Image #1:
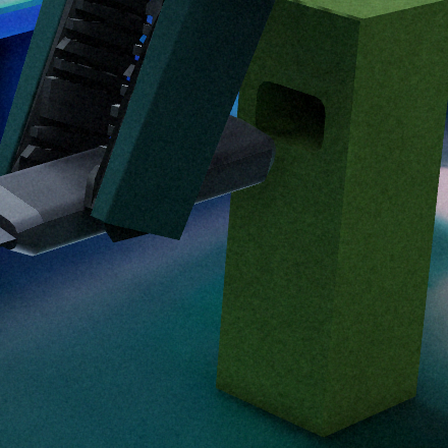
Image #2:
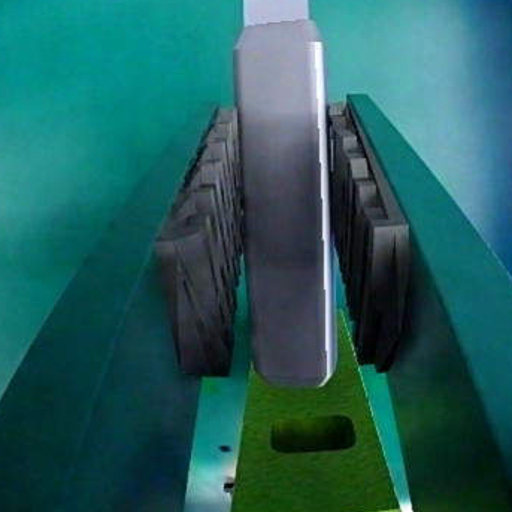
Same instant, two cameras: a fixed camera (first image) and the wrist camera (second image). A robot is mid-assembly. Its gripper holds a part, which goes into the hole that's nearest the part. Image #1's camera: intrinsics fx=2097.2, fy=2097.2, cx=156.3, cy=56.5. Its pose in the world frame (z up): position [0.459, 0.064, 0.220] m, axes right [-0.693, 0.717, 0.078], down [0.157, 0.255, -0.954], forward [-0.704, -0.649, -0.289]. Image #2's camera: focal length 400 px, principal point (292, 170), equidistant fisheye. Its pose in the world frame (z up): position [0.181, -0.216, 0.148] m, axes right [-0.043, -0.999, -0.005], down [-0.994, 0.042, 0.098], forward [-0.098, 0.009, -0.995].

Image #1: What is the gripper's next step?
Twist the part 11° counterclockwise, as seen from its rear end. Move the part 3 mm up in the image and 2 mm away from the camera. Then guide it straight in.
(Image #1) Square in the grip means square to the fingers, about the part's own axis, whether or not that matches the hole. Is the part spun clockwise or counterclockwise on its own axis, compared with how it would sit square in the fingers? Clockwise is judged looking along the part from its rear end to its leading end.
Clockwise
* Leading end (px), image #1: (251, 143)
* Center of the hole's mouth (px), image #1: (289, 116)
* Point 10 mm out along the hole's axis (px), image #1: (260, 124)
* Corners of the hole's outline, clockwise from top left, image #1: (258, 77), (326, 100), (321, 156), (253, 132)
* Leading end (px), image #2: (296, 377)
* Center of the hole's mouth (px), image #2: (312, 433)
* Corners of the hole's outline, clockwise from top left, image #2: (271, 418), (350, 414), (358, 448), (270, 453)
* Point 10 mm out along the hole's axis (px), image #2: (311, 403)
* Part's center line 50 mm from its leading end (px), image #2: (284, 155)
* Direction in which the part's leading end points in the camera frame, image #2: [0.05, 1.00, 0.08]
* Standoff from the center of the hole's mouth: 17 mm
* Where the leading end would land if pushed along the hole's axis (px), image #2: (298, 428)
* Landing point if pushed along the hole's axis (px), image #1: (300, 129)
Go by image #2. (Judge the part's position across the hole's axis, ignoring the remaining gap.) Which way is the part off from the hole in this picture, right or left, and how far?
Left, 3 mm
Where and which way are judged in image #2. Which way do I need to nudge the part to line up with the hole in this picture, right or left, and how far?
Right, 3 mm
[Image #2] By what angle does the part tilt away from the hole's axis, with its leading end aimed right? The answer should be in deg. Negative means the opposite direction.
0
